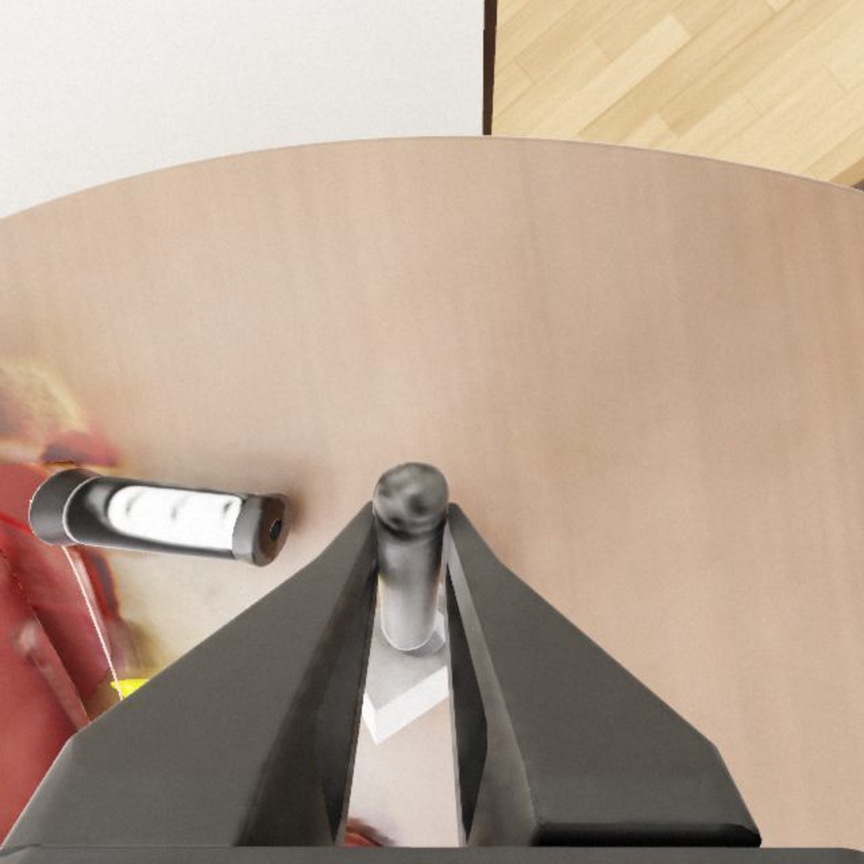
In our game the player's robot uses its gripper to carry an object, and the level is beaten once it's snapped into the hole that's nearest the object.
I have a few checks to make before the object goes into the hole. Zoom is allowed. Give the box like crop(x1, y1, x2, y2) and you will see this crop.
crop(280, 420, 560, 700)
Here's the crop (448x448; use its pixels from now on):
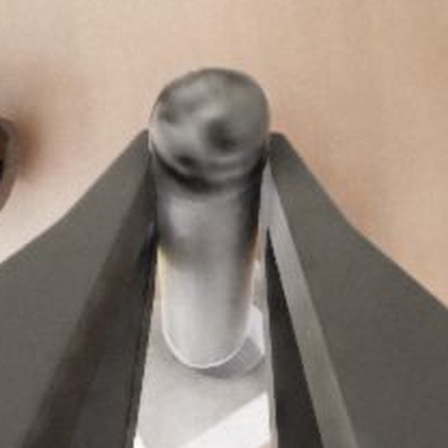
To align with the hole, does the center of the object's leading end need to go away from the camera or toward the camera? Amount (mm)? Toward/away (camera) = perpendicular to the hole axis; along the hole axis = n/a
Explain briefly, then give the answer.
Leading end at [205, 334], hole at [223, 335]
Gap along the axis ≈ 2.4 mm
Pushed straight in, it lands at [205, 341]
Its miss has a component of 6.4 px toward the camera
Scale that way ≈ 4.92 px/mm
Offset = 6.4 / 4.92 = 1.3 mm
Final answer: 1.3 mm away
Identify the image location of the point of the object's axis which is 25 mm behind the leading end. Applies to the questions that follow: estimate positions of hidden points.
[205, 252]
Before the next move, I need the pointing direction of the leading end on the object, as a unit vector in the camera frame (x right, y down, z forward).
[-0.03, 0.81, 0.58]
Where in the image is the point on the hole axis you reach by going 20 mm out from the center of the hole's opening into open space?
[226, 271]
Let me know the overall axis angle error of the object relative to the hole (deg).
1
